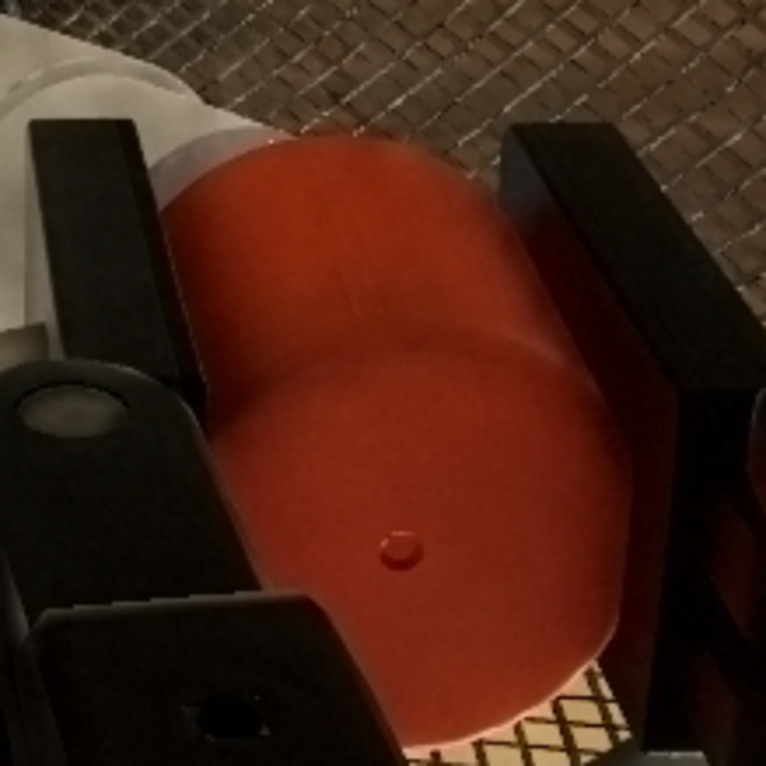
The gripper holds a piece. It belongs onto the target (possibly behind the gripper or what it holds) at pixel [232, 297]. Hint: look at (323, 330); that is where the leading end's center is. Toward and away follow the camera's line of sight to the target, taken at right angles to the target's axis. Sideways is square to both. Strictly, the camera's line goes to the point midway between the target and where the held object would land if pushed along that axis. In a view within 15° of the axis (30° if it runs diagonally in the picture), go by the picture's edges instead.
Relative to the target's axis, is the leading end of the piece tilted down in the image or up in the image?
up
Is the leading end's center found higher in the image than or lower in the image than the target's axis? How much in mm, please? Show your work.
Leading end at (323, 330), target at (232, 297)
Gap along the axis ≈ 10.6 mm
Pushed straight on, it lands at (231, 288)
Its miss has a component of 8.0 px up in the image
Scale that way ≈ 15.15 px/mm
Offset = 8.0 / 15.15 = 0.5 mm
Answer: 0.5 mm higher
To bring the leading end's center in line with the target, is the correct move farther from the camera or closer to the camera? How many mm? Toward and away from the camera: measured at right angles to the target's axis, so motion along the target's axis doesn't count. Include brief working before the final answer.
Leading end at (323, 330), target at (232, 297)
Gap along the axis ≈ 10.6 mm
Pushed straight on, it lands at (231, 288)
Its miss has a component of 4.7 px closer to the camera
Scale that way ≈ 12.44 px/mm
Offset = 4.7 / 12.44 = 0.4 mm
Answer: 0.4 mm farther
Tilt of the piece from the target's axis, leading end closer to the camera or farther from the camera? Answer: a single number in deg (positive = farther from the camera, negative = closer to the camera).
18
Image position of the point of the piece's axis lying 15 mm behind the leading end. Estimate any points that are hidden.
(366, 450)
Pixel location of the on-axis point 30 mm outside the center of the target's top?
(523, 430)
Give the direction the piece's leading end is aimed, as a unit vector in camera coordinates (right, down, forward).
[0.00, -0.32, 0.95]
